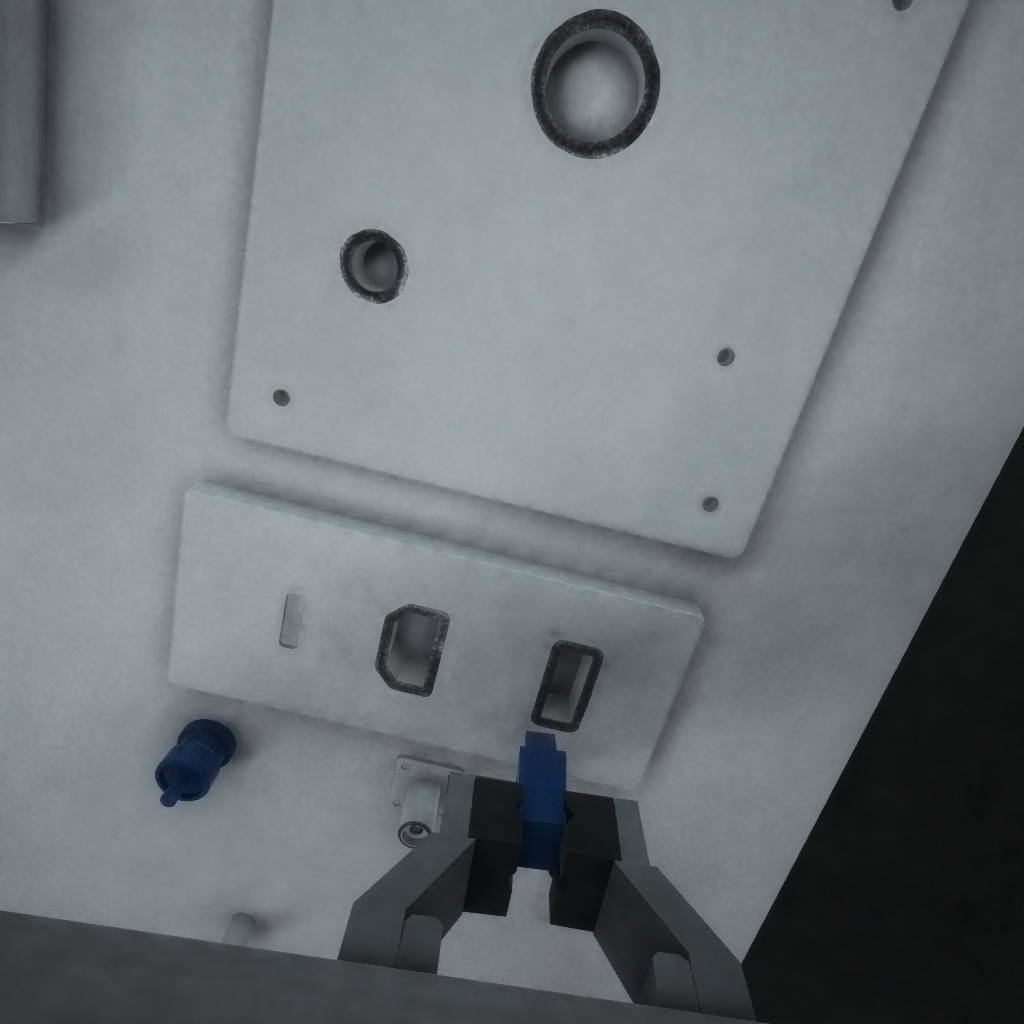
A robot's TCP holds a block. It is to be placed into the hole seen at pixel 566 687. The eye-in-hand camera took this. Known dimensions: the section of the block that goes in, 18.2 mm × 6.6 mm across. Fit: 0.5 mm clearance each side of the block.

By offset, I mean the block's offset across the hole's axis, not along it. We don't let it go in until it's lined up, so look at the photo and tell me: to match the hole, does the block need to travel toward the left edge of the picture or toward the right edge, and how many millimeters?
Toward the right edge, 7.4 mm

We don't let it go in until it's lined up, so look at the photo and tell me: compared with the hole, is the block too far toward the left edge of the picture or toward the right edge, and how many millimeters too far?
Toward the left edge, 7.4 mm

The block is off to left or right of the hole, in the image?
Left

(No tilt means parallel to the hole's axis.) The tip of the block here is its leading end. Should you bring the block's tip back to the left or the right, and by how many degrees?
The right, 2°

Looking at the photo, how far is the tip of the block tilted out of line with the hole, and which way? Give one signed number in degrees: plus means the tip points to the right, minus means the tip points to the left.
-2°

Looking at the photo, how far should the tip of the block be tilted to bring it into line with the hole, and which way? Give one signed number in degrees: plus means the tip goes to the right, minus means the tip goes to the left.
2°

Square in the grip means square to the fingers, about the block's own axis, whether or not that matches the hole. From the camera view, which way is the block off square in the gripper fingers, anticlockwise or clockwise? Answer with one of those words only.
anticlockwise

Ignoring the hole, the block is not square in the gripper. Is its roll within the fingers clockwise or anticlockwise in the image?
Anticlockwise

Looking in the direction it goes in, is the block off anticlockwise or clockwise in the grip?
anticlockwise

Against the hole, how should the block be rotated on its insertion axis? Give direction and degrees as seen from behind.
Clockwise 7°

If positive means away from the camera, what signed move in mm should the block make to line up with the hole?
-13.1 mm

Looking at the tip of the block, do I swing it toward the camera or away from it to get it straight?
Toward

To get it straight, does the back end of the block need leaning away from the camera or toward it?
Away from the camera

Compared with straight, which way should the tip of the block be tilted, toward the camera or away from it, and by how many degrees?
Toward the camera, 11°
